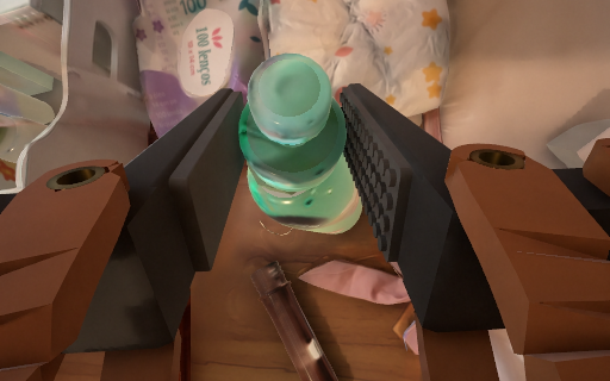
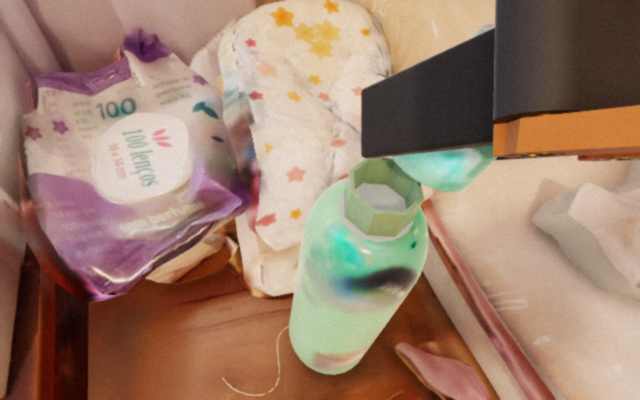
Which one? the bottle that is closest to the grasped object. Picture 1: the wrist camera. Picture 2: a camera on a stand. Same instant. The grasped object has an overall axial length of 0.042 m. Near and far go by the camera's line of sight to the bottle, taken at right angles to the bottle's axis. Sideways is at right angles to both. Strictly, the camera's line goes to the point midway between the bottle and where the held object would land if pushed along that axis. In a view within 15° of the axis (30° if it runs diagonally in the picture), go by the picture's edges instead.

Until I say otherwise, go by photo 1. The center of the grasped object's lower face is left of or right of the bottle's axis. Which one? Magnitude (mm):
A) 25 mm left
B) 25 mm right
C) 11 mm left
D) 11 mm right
D

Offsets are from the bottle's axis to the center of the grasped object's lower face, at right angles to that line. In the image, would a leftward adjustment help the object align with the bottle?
Yes

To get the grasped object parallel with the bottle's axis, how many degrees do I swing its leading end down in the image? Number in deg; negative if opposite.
0

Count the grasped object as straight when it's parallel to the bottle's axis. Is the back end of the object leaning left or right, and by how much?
Right, 14°

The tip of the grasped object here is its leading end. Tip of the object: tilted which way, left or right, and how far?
14° to the left
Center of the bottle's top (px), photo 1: (277, 156)
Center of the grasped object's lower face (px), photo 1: (293, 145)
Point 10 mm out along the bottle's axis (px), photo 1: (269, 149)
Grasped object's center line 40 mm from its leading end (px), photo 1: (289, 92)
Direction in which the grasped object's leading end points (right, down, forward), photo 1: [-0.01, 0.16, 0.99]
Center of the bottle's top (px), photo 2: (386, 184)
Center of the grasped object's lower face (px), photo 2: (428, 154)
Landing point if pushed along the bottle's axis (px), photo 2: (414, 181)
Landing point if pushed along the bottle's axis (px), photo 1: (303, 156)
